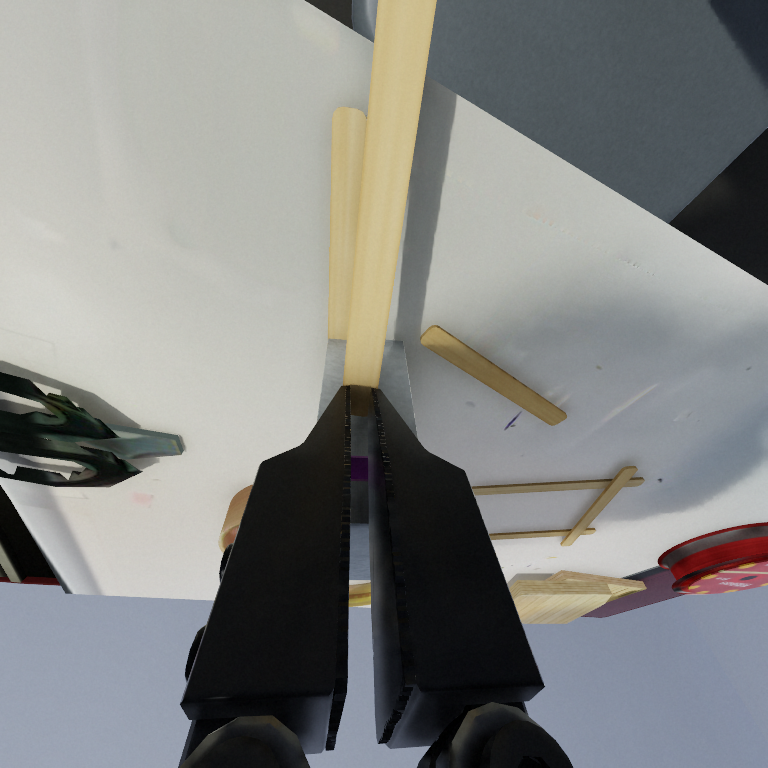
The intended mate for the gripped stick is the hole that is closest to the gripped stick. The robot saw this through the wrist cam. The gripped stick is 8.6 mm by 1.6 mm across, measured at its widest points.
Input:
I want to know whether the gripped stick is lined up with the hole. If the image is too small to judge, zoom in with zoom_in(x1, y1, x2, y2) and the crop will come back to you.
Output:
zoom_in(260, 260, 500, 500)
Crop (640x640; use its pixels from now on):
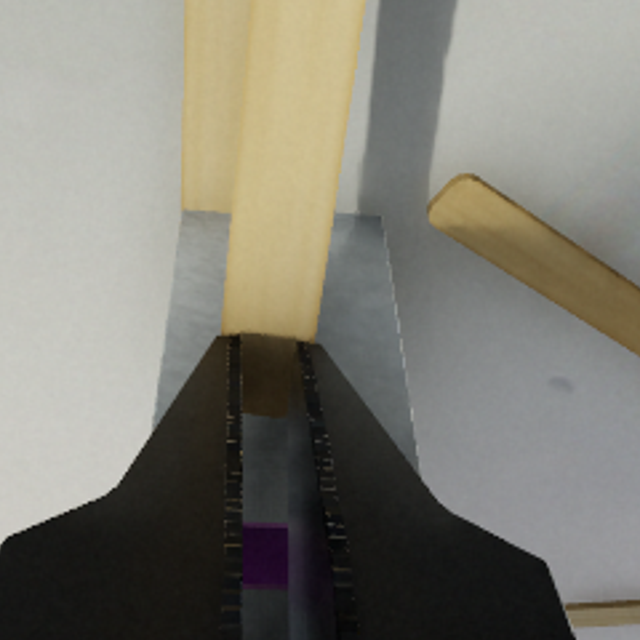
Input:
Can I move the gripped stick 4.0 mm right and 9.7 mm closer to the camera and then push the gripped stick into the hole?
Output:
No. Tilt the gripped stick's back end 14 deg closer to the camera, pivoting on its leading end. Twist it 7 deg counterclockwise, as seen from its back end. Then make that move, and push it straight in.
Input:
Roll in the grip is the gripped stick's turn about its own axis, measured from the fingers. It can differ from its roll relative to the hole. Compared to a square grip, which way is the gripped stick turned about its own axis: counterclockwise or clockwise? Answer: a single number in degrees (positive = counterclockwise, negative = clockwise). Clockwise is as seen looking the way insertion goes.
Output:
-7
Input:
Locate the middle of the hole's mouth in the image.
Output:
(280, 555)
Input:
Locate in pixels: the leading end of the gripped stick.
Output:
(259, 410)
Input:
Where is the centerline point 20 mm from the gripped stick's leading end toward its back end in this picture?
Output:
(282, 218)
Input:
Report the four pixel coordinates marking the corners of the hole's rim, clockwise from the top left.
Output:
(212, 525), (346, 530), (350, 587), (208, 582)
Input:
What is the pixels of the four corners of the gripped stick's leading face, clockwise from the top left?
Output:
(219, 400), (300, 412), (299, 421), (216, 409)
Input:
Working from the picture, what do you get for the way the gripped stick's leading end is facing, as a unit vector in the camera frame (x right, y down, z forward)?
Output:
[-0.14, 0.87, 0.47]
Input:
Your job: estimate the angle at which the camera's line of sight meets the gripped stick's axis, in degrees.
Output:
56
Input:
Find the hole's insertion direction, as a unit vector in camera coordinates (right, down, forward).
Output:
[-0.13, 0.73, 0.67]
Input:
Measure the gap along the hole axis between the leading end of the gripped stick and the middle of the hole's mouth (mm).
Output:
9.2
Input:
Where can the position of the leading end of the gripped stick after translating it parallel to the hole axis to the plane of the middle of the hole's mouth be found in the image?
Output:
(252, 470)
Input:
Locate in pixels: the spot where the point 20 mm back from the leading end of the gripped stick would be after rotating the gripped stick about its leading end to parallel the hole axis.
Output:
(278, 245)
